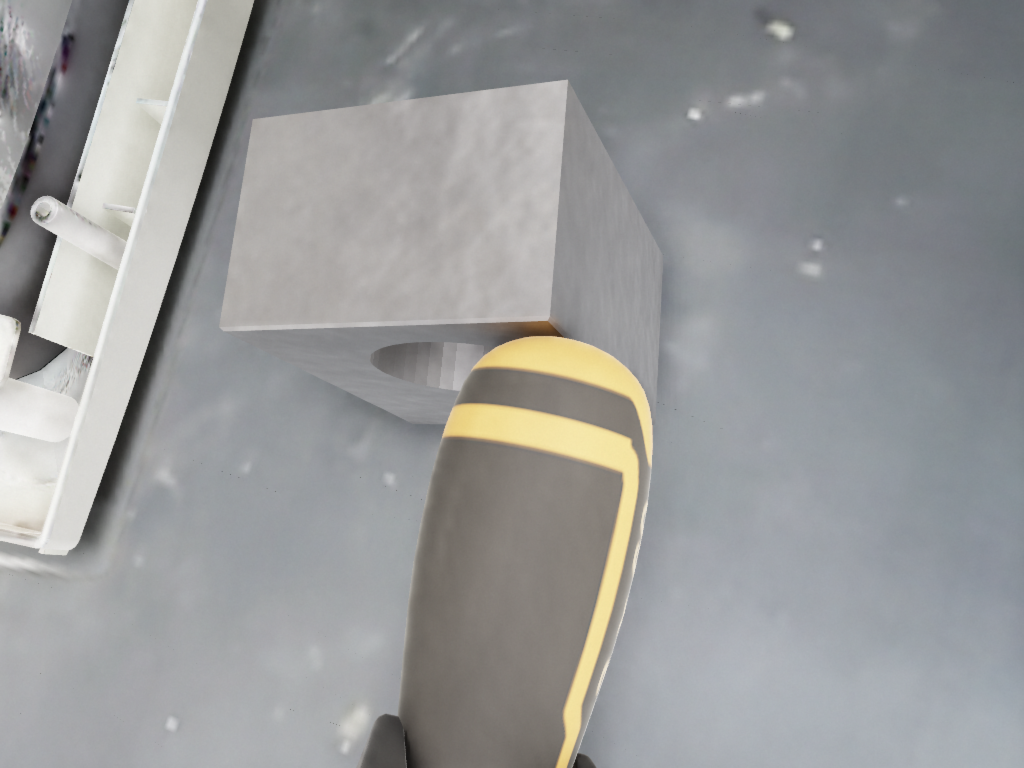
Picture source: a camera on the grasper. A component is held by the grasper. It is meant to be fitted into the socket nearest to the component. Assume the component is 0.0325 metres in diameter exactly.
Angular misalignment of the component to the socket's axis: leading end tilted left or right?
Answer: right
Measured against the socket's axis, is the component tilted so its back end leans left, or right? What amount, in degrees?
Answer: left, 9°
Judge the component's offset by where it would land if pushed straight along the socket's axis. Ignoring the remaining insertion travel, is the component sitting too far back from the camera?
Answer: No.
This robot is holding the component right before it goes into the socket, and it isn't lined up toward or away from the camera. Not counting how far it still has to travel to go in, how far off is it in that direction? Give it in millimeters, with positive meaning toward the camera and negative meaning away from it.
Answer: +24 mm
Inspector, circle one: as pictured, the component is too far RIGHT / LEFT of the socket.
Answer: Right
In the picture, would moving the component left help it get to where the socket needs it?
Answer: Yes
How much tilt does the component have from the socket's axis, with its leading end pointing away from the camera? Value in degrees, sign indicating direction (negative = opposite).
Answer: -2
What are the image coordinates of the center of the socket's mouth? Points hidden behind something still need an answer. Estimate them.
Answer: (465, 369)
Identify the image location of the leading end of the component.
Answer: (570, 344)
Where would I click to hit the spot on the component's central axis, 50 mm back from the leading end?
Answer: (494, 672)
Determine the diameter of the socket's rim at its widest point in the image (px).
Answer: 190 px
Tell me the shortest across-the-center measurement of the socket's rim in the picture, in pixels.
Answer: 48 px
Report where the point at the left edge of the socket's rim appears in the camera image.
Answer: (369, 361)
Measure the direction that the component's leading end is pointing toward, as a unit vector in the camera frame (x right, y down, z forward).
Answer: [0.23, -0.95, 0.19]
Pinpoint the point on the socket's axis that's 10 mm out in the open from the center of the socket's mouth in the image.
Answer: (460, 424)
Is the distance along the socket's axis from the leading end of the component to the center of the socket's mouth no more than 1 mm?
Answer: yes
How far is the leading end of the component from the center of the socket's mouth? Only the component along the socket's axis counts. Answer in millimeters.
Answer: 1 mm
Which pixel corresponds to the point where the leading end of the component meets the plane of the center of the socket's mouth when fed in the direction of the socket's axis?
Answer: (570, 340)
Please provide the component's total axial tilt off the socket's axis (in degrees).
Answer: 9°
